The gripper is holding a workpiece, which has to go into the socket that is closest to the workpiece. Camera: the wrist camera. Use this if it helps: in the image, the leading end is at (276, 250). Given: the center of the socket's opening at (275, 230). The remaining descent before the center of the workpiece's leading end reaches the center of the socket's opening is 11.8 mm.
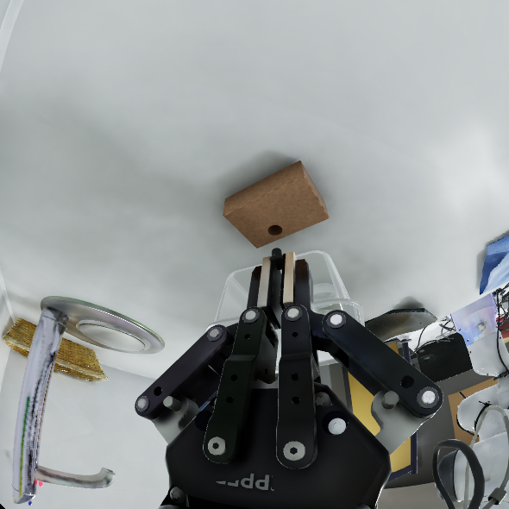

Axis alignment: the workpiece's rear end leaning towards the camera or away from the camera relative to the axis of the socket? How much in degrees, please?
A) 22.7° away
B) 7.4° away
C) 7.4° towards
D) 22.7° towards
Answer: C

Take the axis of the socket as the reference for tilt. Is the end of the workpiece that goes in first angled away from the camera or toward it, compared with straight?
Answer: away

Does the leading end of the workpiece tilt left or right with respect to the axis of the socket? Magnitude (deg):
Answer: left, 1.3°

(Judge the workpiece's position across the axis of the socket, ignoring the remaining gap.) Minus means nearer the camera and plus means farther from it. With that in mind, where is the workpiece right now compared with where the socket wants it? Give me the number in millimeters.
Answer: +5 mm

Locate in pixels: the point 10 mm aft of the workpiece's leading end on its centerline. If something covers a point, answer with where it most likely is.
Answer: (277, 263)

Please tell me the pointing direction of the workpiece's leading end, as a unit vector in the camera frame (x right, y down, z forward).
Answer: [-0.05, -0.68, 0.74]

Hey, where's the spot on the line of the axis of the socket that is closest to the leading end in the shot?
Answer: (276, 245)

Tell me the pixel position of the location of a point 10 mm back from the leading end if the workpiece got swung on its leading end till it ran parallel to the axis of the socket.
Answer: (277, 264)

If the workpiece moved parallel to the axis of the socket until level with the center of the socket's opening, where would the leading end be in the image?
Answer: (275, 235)

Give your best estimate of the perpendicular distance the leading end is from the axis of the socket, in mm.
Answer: 5 mm
